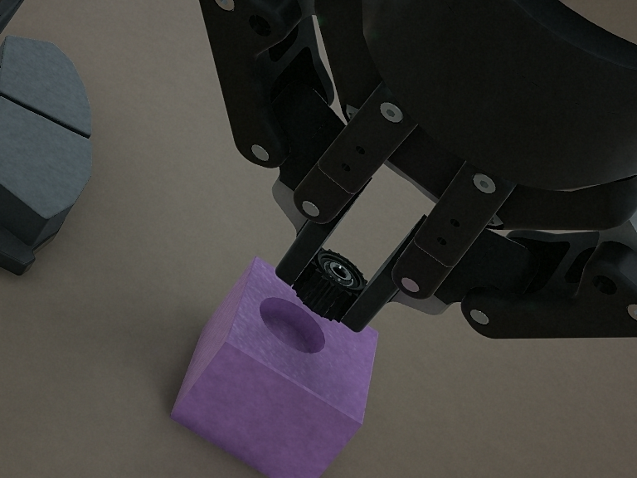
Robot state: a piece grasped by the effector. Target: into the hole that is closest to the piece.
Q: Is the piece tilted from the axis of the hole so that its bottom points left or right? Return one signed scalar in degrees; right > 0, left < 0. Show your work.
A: Bottom at (318, 299)
10 mm back along its center line: (338, 273)
If it were straight, that would be at (338, 274)
The difference has a component of 0.1 px right
At about 3.61 px/mm, that's 0.1 / 3.61 = 0.0 mm
Its tail end leans asin(0.0 / 10) = 0° that way
Final answer: 0

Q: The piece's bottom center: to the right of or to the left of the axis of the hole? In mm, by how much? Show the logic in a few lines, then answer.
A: Bottom at (318, 299), hole at (292, 324)
Gap along the axis ≈ 11.7 mm
Pushed straight in, it lands at (297, 328)
Its miss has a component of 5.5 px right
Scale that way ≈ 3.53 px/mm
Offset = 5.5 / 3.53 = 1.6 mm
Final answer: right, 1.6 mm
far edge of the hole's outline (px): (304, 309)
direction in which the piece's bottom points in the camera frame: [-0.54, 0.72, 0.43]
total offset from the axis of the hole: 1.6 mm
